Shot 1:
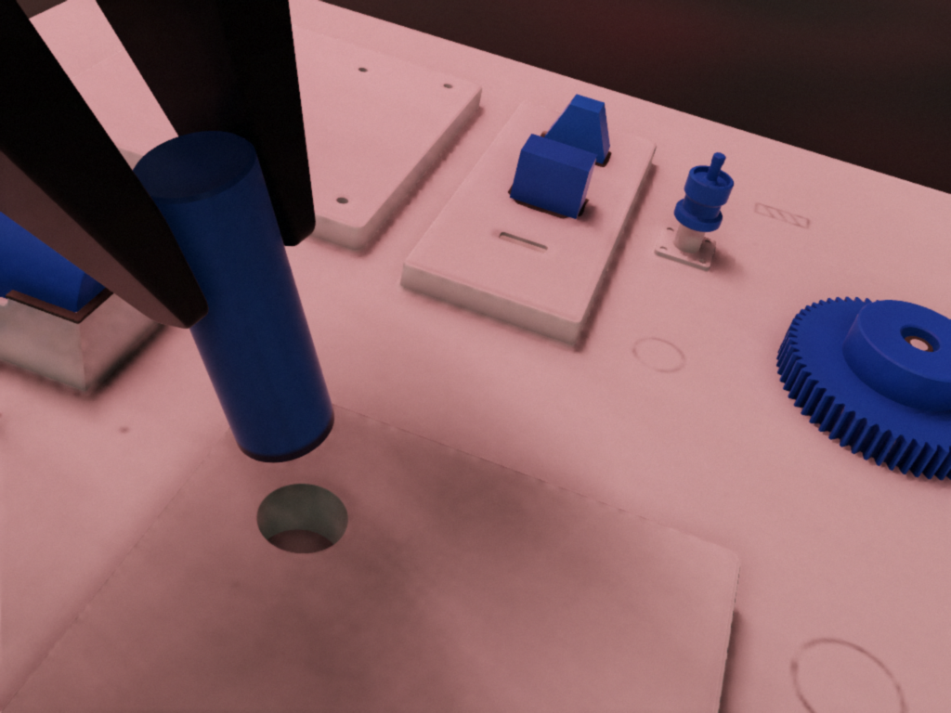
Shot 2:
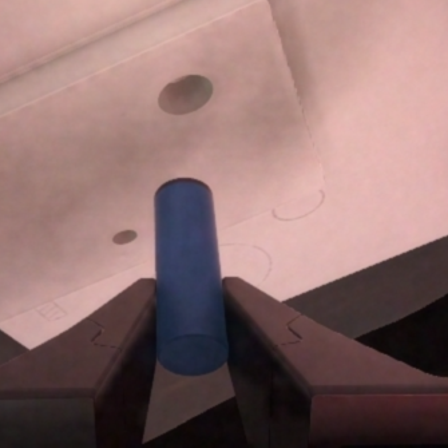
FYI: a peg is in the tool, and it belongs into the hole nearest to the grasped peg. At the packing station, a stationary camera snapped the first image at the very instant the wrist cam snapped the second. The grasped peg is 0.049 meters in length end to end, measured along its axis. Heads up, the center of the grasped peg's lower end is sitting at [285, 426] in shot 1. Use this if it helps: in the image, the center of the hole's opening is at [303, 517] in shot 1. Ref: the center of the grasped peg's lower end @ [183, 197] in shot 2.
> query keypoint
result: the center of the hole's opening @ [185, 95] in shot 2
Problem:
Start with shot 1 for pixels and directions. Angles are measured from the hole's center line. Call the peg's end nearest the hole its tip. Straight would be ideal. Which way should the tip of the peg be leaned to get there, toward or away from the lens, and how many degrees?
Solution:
Toward the lens, 3.2°

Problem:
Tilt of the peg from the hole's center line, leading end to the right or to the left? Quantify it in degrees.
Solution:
Right, 16.2°

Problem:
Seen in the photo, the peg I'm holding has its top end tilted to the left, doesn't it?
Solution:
Yes

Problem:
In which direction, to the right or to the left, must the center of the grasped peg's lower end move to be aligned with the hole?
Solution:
Right

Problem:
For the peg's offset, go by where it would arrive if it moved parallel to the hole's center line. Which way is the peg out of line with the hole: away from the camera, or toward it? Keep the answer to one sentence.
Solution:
It is out of line toward the camera.
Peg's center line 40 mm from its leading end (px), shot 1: [214, 223]
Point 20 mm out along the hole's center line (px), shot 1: [310, 442]
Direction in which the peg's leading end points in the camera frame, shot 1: [0.10, 0.72, 0.69]
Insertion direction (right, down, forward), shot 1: [-0.17, 0.76, 0.63]
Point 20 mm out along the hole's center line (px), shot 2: [205, 146]
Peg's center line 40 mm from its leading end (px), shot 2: [191, 321]
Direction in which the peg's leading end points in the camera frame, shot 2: [-0.01, -0.64, 0.77]
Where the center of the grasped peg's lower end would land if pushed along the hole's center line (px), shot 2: [153, 109]
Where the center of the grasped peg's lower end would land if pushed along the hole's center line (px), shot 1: [275, 556]

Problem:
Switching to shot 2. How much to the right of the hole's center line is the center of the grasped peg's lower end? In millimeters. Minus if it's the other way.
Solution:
-10.5

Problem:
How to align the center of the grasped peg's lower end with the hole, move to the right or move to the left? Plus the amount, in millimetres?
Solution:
Right, 10.5 mm

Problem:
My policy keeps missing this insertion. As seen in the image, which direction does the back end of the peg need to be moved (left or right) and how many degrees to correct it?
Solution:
Right, 10.3 degrees
